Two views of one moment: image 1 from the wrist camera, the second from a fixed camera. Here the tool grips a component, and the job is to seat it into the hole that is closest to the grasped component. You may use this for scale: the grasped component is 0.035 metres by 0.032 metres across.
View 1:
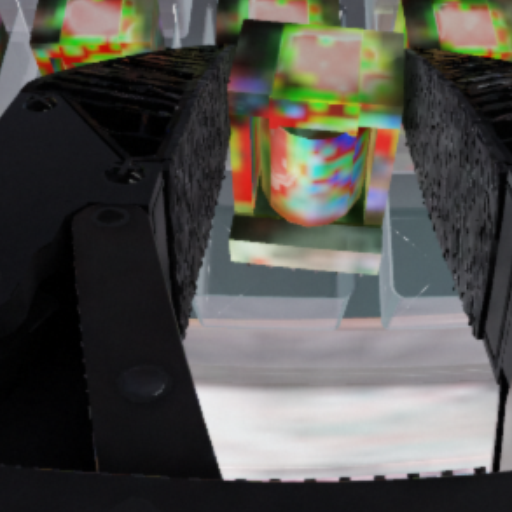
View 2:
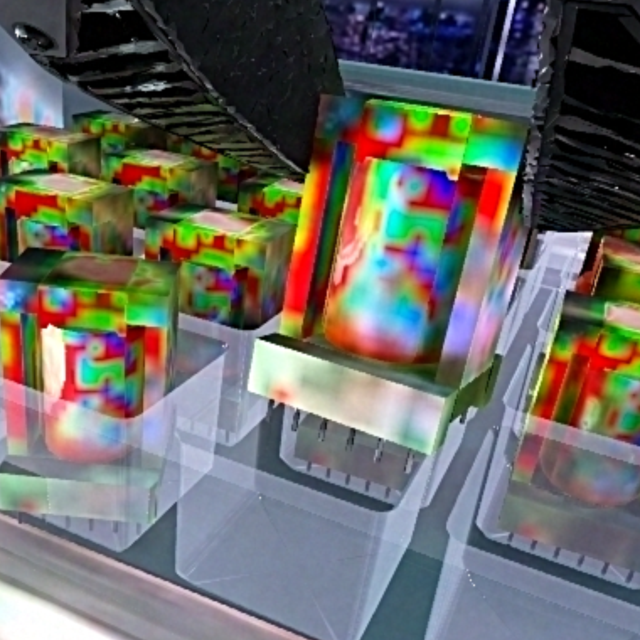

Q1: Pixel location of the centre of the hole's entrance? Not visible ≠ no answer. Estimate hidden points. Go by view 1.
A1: (270, 218)
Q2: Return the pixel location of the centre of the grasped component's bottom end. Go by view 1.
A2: (310, 216)
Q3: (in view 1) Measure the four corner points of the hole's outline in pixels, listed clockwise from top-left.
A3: (192, 144), (351, 148), (356, 298), (180, 293)
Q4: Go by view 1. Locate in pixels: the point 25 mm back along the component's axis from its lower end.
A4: (313, 150)
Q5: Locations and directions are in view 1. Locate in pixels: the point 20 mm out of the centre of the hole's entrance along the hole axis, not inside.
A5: (269, 181)
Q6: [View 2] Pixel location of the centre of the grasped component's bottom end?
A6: (369, 422)
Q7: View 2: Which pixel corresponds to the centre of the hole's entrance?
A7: (319, 422)
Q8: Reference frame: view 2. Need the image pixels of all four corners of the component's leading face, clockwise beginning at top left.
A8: (264, 420), (340, 382), (464, 423), (408, 474)
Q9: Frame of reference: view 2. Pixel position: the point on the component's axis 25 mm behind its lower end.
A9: (400, 284)
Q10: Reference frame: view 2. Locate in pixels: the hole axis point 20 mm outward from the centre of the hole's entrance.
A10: (335, 323)
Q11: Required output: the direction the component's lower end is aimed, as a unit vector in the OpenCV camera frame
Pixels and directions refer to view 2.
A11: [-0.16, 0.93, 0.34]
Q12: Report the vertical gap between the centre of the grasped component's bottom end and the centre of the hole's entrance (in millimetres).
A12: 3.8 mm
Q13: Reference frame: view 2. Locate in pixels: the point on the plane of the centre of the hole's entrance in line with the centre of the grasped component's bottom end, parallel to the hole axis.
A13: (366, 440)
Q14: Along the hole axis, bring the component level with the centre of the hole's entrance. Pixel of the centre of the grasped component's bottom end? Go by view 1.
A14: (309, 222)
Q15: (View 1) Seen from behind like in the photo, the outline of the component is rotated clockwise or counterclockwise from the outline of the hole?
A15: clockwise
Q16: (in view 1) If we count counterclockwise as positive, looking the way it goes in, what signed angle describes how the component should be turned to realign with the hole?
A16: 6°
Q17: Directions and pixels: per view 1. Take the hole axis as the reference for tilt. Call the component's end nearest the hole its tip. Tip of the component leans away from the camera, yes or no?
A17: No
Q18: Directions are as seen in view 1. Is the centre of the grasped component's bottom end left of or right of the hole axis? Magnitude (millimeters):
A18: right, 9.5 mm
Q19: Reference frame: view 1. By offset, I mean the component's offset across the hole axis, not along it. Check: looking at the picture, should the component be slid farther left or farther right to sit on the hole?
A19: Farther left
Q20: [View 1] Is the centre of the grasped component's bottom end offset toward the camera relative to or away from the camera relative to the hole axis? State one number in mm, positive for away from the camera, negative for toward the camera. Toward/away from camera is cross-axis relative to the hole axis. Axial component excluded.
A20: -0.4
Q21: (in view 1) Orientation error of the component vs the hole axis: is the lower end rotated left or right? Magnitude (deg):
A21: right, 1°
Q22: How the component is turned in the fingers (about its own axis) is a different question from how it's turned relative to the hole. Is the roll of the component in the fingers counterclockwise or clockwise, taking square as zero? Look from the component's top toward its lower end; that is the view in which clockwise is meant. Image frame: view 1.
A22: clockwise
